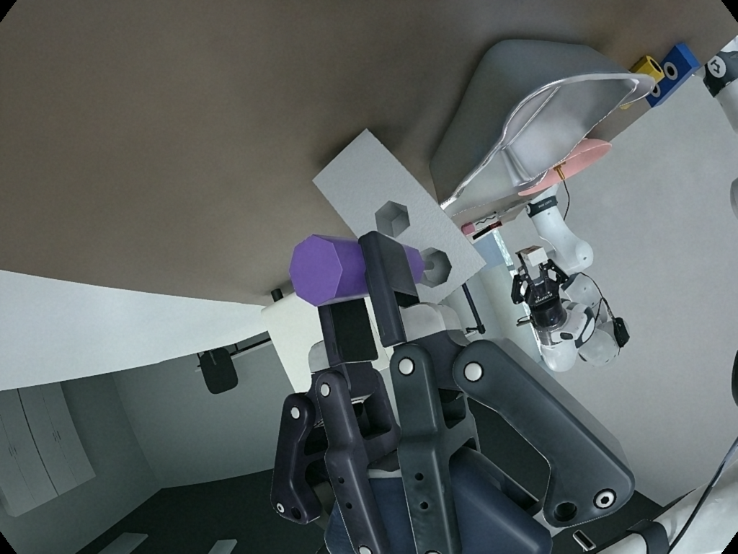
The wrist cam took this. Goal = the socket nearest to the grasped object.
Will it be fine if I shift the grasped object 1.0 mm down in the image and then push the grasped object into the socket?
Not yet. Tilt the grasped object's tail end 11.5 deg right, pivoting on its leading end. Then make that move, and slide it straight in.
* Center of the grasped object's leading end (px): (429,265)
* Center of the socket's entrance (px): (431,267)
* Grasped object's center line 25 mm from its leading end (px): (413,266)
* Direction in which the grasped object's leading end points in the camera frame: [0.52, -0.05, 0.85]
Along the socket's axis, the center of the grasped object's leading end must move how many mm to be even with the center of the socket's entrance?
Hard to tell when looking along the axis: roughly 0 to 12 mm. A side view would help.
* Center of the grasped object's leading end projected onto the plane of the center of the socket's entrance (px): (430,265)
